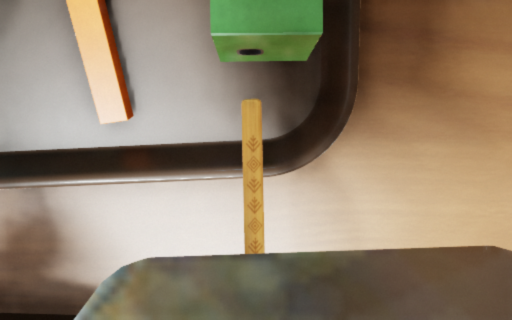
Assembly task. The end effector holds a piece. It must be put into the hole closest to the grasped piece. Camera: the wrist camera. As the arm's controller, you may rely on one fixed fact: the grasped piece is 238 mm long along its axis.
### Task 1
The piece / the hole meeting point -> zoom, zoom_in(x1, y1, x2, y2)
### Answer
zoom_in(170, 40, 350, 220)
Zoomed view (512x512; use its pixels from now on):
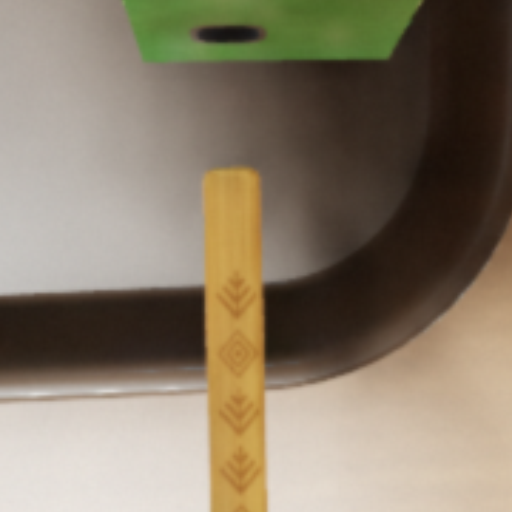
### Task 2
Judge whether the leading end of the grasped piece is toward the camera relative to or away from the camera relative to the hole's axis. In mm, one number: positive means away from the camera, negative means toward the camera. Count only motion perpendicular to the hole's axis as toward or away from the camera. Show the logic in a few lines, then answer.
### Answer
Leading end at x=231, y=169, hole at x=228, y=34
Gap along the axis ≈ 17.2 mm
Pushed straight in, it lands at x=229, y=27
Its miss has a component of 6.9 px toward the camera
Scale that way ≈ 2.06 px/mm
Offset = 6.9 / 2.06 = 3.3 mm
Final answer: -3.3
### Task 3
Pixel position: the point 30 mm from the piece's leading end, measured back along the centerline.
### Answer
x=236, y=416
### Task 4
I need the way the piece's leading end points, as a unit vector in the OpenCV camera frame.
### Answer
[-0.02, -1.00, 0.00]
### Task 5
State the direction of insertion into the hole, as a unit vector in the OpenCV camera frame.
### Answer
[-0.01, -1.00, -0.01]
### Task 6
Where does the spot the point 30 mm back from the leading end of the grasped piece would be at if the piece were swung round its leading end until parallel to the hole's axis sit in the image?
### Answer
x=234, y=416
